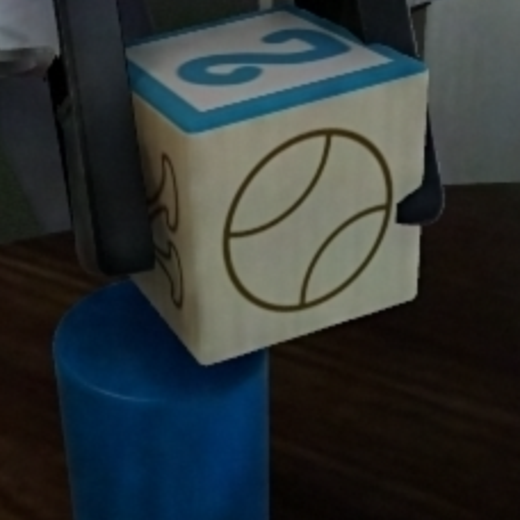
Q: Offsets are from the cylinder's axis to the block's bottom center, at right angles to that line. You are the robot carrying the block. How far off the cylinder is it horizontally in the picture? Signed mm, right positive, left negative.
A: +12.9 mm
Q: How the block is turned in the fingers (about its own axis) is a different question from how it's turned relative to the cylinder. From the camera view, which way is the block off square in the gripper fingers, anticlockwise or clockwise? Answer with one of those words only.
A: anticlockwise
